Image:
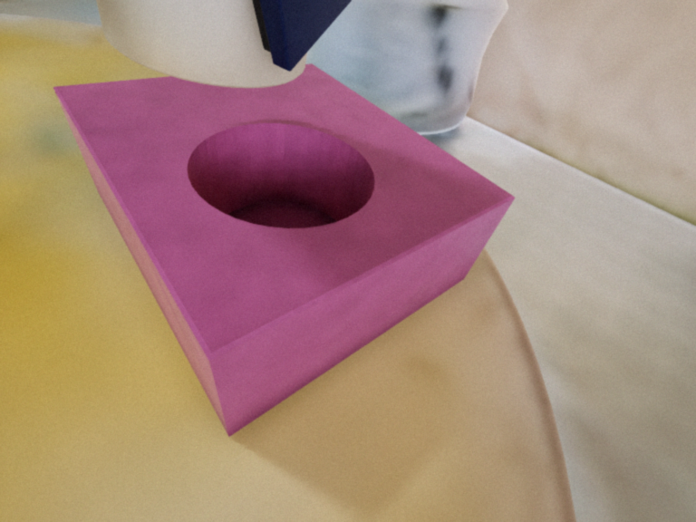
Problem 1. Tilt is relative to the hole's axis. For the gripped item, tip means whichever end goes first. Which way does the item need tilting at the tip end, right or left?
Right
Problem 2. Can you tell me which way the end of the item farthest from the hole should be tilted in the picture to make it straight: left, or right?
Left
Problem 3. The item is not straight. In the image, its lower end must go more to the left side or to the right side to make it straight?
right
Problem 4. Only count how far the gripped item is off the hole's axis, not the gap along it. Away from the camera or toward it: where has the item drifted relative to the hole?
Away from it
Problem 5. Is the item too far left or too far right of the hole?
left
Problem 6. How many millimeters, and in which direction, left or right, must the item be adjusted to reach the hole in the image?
15.9 mm, right
